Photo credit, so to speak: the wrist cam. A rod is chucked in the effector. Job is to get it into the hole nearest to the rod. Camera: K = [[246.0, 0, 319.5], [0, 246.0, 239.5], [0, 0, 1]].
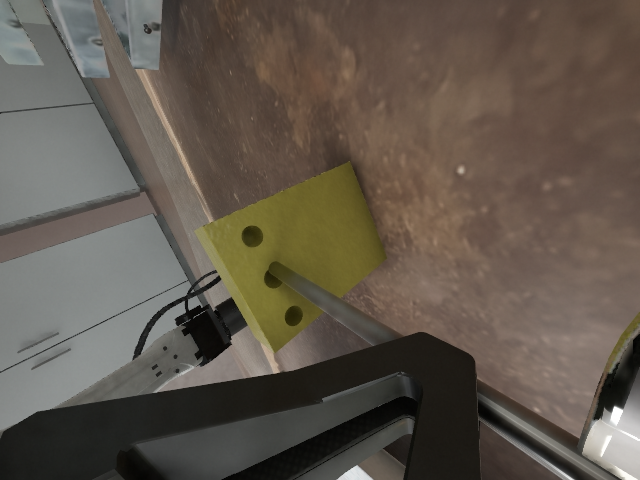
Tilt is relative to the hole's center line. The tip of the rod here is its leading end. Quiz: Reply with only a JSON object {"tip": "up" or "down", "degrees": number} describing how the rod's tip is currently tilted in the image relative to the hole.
{"tip": "up", "degrees": 12.9}
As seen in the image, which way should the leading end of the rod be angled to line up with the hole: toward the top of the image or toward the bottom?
bottom
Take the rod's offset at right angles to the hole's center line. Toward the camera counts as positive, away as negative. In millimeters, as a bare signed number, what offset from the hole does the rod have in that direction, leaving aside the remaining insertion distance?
1.9
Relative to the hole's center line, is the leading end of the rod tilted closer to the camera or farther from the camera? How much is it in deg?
closer, 6.2°
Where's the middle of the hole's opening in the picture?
(274, 277)
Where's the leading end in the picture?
(273, 267)
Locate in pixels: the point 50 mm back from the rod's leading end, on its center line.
(332, 304)
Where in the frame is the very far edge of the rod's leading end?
(279, 268)
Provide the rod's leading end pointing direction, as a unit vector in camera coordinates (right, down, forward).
[-0.59, -0.20, 0.78]
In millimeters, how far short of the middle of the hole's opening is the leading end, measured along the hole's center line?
1.5 mm
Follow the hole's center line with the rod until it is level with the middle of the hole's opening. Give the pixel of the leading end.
(272, 267)
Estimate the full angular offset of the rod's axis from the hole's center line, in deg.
14.3°
